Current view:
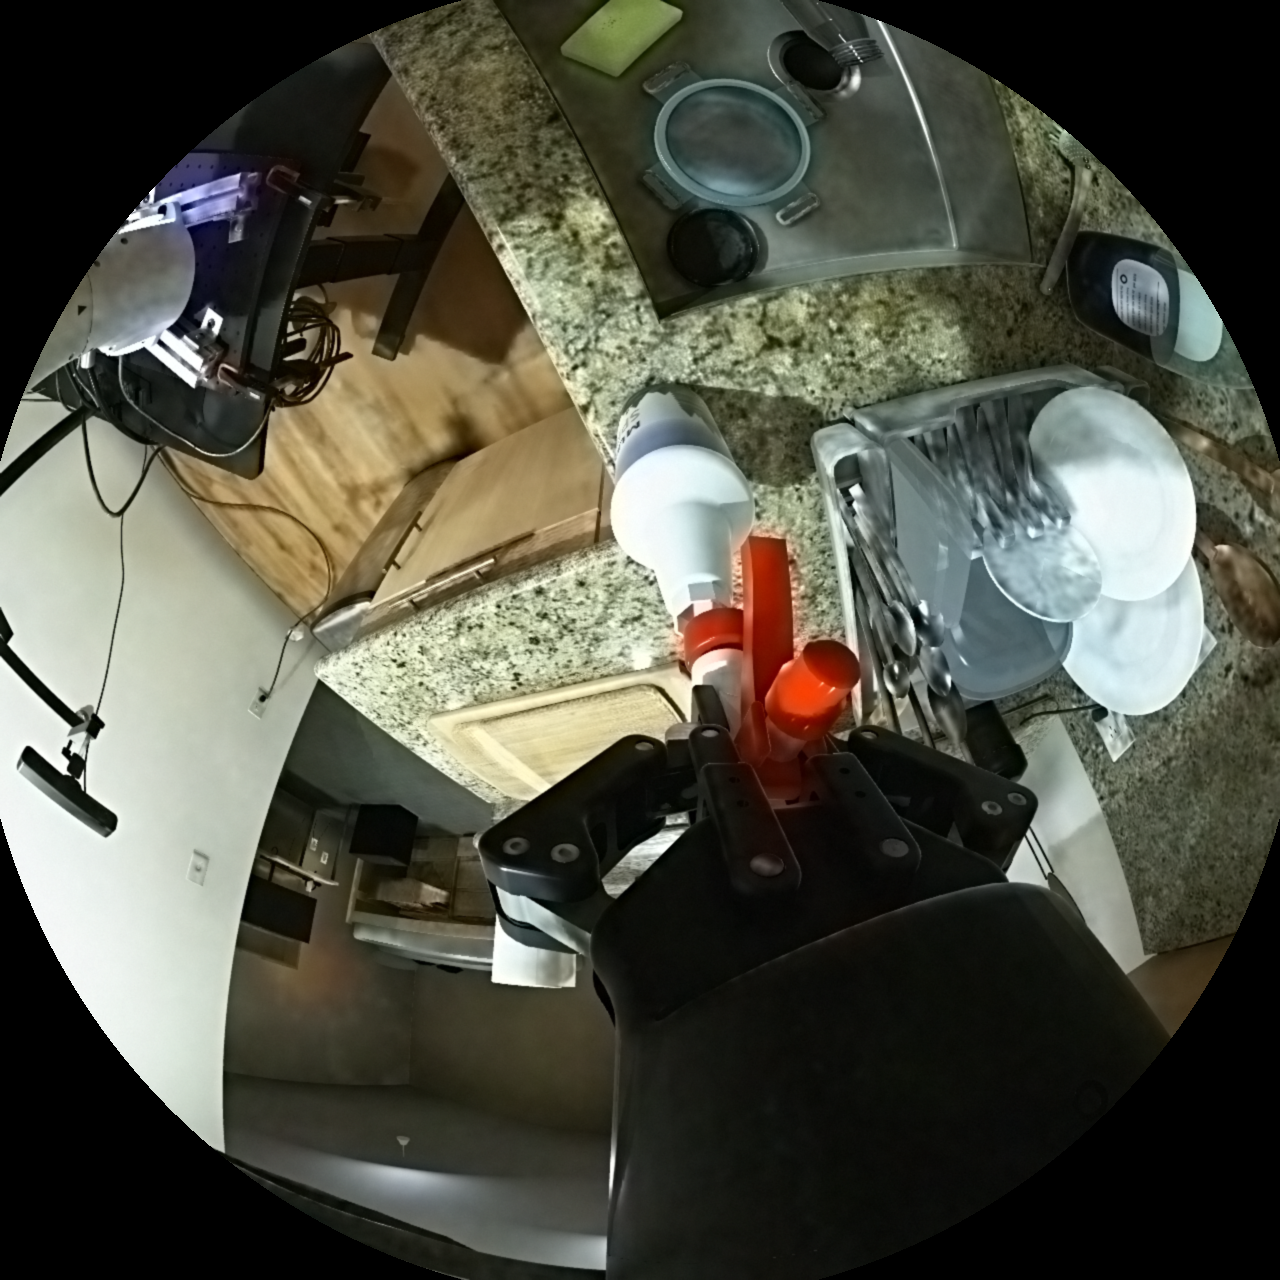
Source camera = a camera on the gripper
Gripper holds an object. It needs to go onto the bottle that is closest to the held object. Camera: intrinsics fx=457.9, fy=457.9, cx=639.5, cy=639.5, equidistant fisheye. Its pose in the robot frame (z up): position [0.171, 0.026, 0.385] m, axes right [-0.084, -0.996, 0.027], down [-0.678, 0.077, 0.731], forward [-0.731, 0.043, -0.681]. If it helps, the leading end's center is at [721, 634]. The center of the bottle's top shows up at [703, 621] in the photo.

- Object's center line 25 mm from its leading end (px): [728, 683]
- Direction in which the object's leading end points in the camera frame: [0.01, -0.77, 0.64]
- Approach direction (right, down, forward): [-0.03, -0.73, 0.68]
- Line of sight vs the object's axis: 50°
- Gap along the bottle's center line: 9.9 mm
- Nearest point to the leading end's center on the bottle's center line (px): [706, 637]
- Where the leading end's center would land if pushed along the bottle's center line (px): [718, 618]
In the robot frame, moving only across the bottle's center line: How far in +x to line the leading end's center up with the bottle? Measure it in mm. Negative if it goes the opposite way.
-1.4
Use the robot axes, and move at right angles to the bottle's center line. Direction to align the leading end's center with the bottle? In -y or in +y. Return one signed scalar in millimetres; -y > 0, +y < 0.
-6.7
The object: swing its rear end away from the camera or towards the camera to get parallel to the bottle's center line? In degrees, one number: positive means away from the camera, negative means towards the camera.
-3
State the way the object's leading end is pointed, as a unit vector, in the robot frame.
[0.05, -0.04, -1.00]
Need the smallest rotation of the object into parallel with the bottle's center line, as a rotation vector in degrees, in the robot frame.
[3, 3, 0]
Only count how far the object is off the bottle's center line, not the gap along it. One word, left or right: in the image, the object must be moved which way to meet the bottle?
left
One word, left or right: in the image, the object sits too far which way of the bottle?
right
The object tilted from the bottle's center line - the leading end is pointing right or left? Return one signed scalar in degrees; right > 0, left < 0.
3
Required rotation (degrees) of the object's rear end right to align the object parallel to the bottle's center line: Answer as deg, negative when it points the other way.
3
